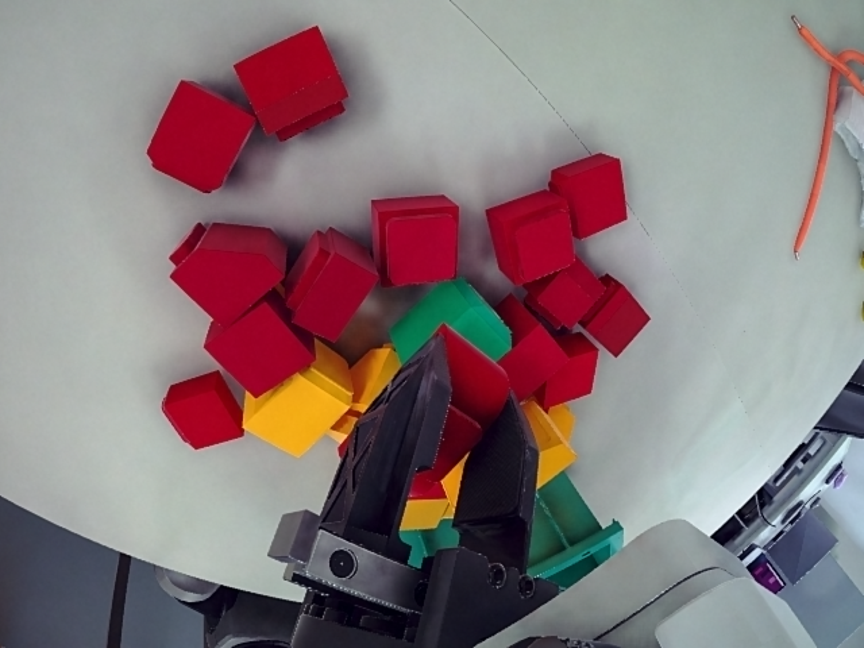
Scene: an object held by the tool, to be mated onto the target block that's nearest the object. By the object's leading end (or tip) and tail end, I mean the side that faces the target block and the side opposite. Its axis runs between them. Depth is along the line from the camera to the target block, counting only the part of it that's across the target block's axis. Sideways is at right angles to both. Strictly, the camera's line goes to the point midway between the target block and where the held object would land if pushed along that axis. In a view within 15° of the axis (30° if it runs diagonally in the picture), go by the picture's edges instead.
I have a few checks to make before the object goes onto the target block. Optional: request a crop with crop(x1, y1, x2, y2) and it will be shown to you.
crop(230, 250, 610, 630)
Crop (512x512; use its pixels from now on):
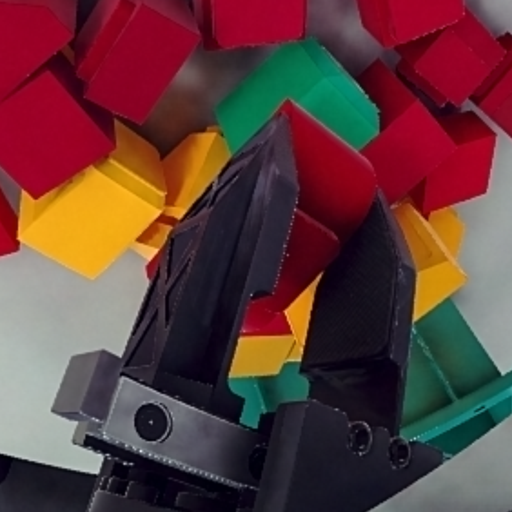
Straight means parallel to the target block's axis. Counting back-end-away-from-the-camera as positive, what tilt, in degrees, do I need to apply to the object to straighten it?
13 degrees
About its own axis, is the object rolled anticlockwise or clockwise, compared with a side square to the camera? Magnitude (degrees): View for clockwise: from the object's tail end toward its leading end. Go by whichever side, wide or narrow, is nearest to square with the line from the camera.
anticlockwise, 31 deg
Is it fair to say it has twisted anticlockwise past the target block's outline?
Yes
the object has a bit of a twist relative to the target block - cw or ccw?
ccw
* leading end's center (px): (256, 214)
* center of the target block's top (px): (310, 144)
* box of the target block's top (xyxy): [233, 73, 381, 205]
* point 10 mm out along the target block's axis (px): (321, 162)
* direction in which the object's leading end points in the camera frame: [-0.22, -0.31, 0.93]
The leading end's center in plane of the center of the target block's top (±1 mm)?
no
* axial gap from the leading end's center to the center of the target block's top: 22 mm
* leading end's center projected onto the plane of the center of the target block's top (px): (237, 168)
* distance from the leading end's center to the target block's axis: 24 mm
